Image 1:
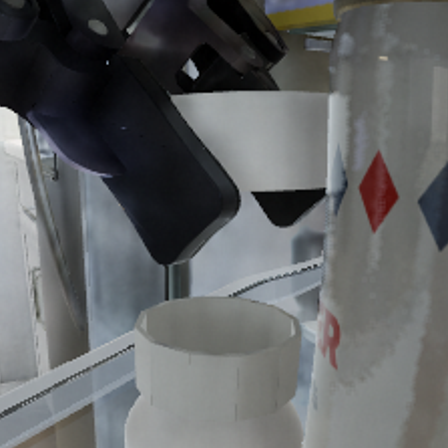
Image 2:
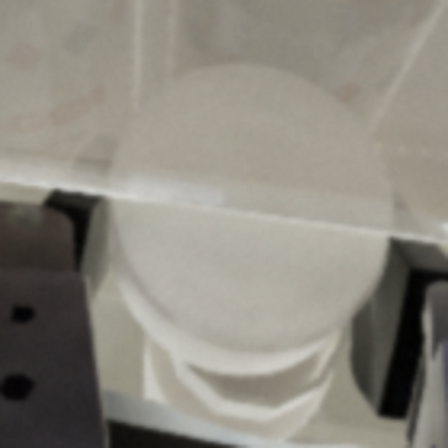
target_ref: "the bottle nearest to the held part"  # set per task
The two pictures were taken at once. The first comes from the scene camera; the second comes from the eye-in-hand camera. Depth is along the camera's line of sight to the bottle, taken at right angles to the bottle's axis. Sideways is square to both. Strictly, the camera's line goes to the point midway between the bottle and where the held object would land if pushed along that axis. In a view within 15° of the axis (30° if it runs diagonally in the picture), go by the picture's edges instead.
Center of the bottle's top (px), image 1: [218, 321]
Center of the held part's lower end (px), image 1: [246, 179]
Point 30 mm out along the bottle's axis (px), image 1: [221, 188]
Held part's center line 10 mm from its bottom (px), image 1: [244, 134]
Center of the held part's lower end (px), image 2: [237, 225]
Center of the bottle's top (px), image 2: [258, 297]
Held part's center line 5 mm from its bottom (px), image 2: [241, 216]
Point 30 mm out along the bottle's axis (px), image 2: [284, 244]
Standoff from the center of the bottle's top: 31.2 mm
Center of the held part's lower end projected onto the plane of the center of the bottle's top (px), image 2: [218, 282]
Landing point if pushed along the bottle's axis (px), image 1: [242, 312]

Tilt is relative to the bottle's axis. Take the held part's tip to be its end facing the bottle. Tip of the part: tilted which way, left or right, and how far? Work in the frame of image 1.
3° to the right

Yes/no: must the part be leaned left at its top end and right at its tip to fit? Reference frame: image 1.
no
